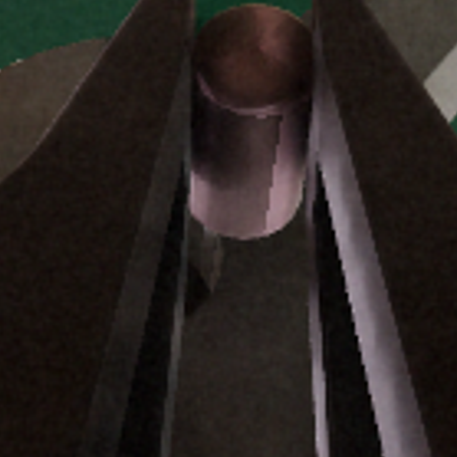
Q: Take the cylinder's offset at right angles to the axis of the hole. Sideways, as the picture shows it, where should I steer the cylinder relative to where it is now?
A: Further left
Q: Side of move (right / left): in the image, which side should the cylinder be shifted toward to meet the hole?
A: Left
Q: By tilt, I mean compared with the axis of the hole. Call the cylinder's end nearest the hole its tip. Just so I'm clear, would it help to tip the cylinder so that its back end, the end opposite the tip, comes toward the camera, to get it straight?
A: Yes
